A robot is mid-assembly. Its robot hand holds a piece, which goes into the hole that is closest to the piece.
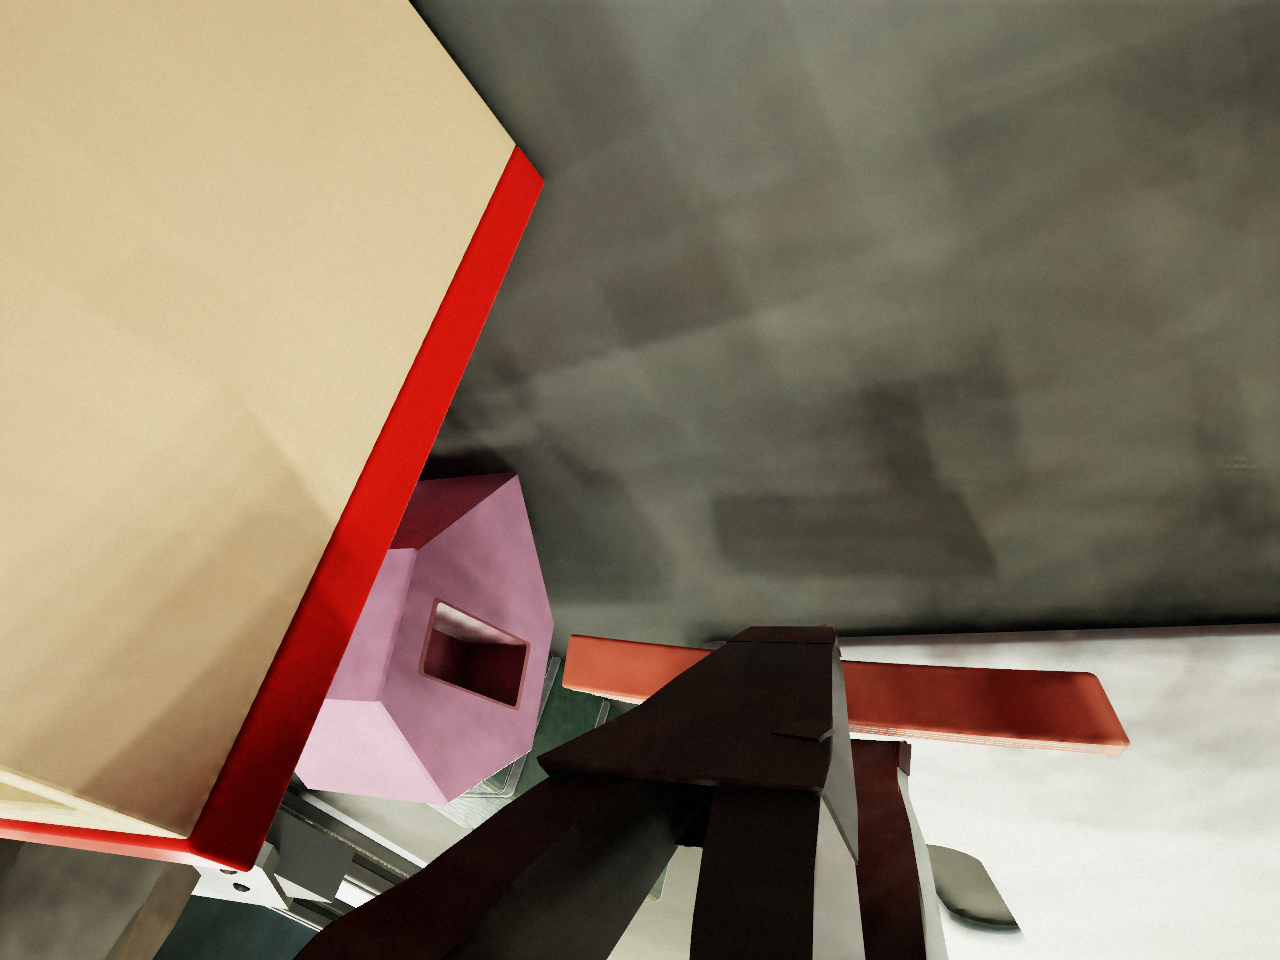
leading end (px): [597, 669]
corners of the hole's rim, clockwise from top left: [438, 601], [527, 644], [515, 707], [421, 672]
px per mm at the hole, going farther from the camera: 3.5
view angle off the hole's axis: 52°
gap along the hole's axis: 22.1 mm
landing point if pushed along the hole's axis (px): [493, 666]
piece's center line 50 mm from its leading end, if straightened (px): [894, 679]
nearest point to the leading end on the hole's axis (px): [584, 660]

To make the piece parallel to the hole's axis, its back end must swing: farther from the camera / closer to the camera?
closer

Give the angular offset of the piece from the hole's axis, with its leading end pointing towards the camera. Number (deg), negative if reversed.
2

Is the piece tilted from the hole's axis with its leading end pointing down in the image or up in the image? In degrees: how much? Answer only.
up, 3°

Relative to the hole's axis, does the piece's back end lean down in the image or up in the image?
down

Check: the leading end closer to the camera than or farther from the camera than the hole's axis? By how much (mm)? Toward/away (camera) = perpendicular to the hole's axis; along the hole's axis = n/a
farther, 4.4 mm

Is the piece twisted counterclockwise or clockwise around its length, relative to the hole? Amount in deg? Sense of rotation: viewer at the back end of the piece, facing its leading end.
counterclockwise, 6°

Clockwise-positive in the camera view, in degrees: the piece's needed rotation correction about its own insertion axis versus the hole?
6°

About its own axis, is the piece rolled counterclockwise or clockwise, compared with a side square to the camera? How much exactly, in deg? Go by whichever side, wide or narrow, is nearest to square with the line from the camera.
clockwise, 5°

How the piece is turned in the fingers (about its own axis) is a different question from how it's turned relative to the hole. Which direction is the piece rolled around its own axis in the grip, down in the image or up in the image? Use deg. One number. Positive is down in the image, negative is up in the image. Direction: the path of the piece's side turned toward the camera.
33
